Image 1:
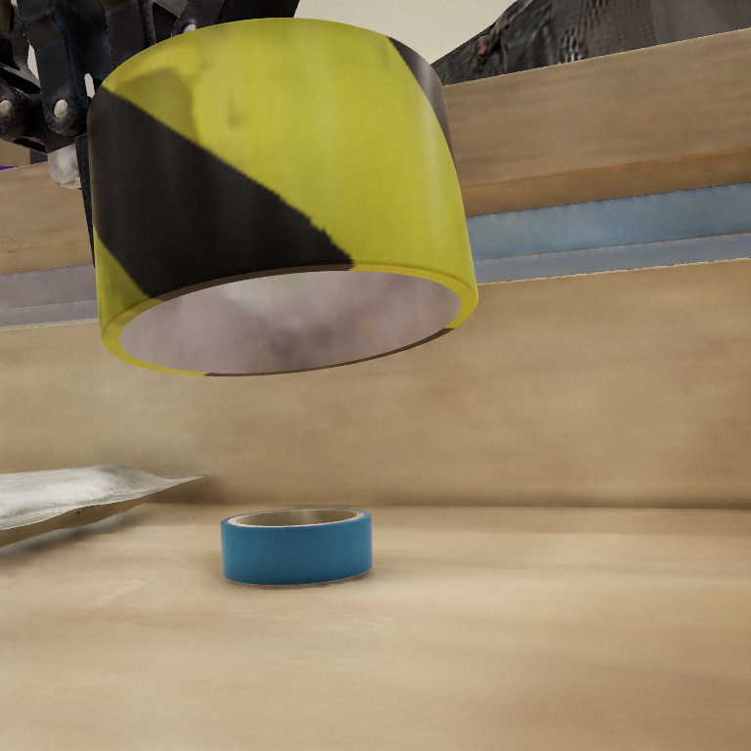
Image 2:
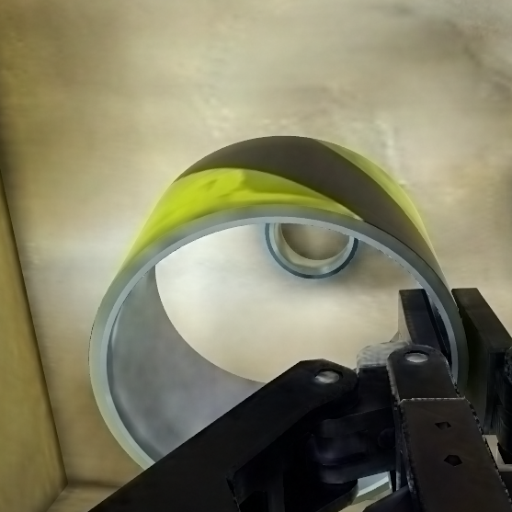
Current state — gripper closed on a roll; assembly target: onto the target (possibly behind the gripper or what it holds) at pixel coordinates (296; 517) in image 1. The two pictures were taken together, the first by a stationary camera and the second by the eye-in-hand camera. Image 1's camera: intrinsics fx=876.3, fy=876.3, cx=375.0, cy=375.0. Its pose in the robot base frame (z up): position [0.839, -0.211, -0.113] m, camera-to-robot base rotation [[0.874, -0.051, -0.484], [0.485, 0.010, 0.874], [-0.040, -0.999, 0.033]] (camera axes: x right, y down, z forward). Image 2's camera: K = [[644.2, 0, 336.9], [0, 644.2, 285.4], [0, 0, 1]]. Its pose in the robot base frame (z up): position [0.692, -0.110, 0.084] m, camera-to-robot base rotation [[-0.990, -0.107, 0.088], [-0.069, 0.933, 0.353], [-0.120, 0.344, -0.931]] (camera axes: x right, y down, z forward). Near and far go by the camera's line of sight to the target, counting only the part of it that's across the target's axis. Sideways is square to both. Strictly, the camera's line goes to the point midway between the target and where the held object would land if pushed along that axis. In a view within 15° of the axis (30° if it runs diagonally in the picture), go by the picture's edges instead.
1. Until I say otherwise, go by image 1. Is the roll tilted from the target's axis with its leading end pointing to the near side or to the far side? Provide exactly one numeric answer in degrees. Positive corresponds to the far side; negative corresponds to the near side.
-11

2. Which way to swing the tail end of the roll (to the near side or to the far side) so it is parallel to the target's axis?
near side

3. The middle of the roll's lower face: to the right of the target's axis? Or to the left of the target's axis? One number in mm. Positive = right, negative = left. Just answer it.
+1.1

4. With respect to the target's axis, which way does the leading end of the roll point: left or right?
right

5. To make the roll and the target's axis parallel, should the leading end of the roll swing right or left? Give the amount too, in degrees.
left, 4°

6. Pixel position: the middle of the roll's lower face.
(294, 330)

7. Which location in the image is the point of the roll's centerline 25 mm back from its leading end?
(282, 230)

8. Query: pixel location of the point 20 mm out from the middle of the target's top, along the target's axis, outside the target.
(293, 430)

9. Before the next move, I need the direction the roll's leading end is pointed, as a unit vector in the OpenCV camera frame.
[0.13, 0.97, -0.21]

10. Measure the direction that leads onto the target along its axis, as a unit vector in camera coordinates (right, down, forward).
[0.04, 1.00, -0.03]

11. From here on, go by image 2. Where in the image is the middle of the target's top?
(311, 234)

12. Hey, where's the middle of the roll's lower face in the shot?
(287, 278)

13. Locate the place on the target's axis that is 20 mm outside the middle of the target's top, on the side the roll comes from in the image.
(301, 250)

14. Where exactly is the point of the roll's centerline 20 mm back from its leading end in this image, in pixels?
(285, 311)

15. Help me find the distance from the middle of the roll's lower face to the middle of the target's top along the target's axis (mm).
43.0 mm

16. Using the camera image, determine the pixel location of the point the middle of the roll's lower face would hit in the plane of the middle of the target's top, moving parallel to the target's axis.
(310, 238)

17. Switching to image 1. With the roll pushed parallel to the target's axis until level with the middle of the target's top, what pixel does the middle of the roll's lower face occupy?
(301, 516)

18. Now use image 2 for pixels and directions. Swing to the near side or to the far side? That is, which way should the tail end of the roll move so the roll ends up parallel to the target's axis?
near side

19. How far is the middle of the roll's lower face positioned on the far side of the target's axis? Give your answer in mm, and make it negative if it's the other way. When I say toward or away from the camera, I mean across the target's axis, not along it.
+1.6

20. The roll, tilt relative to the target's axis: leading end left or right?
left
